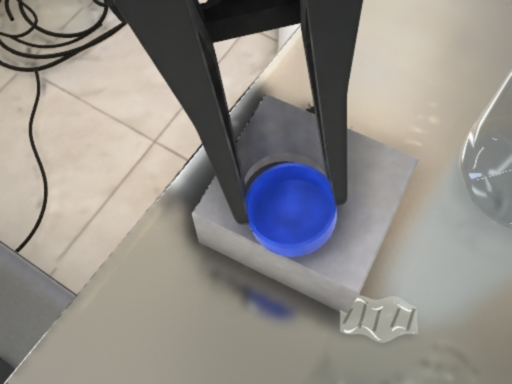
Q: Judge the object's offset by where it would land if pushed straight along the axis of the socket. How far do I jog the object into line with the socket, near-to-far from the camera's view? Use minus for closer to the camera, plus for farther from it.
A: +12.7 mm
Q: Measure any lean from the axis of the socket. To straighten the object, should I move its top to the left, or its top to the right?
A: Top to the right
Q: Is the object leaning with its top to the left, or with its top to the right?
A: Top to the left
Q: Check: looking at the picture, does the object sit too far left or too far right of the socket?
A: Too far right
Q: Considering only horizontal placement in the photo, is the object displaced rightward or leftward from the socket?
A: It's displaced rightward.
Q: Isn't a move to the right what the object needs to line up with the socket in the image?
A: No
